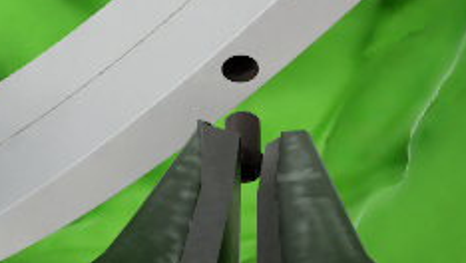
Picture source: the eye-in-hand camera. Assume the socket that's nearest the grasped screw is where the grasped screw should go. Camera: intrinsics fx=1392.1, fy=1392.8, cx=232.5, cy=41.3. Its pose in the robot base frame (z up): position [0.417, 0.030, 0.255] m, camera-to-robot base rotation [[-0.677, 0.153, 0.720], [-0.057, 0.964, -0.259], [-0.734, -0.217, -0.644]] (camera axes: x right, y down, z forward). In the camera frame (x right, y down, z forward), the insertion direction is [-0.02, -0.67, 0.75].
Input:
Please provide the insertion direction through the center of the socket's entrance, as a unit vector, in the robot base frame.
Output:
[0.45, -0.83, -0.32]
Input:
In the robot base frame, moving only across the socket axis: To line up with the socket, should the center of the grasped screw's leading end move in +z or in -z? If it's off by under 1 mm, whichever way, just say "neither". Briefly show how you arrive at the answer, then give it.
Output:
Move right ≈ 0.0 mm, along [-0.69, -0.09, -0.72]
Move away from the camera ≈ -0.6 mm, along [0.57, 0.54, -0.61]
z: 0.0 × -0.72 + -0.6 × -0.61 = 0.4 mm
Answer: neither
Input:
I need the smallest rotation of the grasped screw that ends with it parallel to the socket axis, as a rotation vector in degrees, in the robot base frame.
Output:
[2, 0, 2]
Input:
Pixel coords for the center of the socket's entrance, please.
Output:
[240, 68]
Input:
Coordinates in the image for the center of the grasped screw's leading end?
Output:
[242, 123]
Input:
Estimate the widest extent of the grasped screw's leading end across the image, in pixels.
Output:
37 px
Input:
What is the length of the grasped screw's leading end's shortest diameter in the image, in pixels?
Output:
24 px
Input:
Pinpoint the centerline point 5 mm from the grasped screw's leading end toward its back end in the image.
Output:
[242, 157]
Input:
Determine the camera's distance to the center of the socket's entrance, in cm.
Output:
16.4 cm
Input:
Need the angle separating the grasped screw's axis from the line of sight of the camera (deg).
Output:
48°
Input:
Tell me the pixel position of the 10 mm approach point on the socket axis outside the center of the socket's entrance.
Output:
[242, 129]
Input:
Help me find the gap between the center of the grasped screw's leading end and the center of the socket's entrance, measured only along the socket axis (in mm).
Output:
8.5 mm
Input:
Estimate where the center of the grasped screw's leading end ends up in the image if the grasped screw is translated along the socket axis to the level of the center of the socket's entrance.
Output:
[240, 72]
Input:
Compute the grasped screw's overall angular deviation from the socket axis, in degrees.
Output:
3°
